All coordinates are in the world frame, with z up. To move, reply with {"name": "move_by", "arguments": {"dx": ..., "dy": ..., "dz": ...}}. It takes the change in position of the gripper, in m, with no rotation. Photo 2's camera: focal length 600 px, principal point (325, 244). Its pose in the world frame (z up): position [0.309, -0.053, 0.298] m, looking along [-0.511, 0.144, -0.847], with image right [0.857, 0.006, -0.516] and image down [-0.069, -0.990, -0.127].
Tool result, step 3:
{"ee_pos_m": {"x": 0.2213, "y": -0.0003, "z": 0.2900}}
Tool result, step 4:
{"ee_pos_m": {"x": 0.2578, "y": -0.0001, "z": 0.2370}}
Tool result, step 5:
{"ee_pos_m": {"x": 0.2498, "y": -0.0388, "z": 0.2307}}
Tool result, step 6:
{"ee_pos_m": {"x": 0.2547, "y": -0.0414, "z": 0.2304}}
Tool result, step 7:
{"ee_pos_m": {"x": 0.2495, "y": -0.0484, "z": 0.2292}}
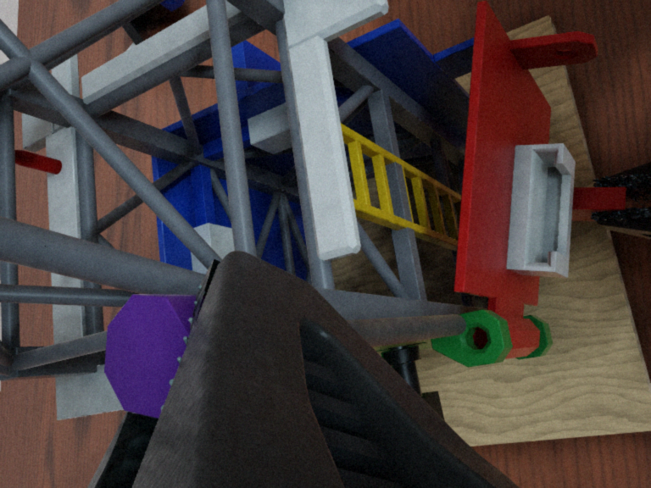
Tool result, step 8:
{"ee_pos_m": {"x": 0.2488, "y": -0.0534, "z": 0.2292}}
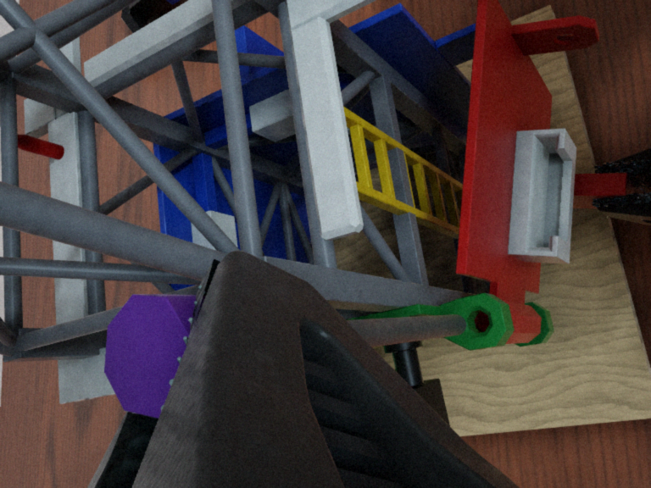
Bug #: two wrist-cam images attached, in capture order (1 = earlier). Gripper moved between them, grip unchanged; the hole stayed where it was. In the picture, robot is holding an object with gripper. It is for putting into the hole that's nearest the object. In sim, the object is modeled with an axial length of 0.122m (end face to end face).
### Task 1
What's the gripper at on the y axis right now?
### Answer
-0.0534 m
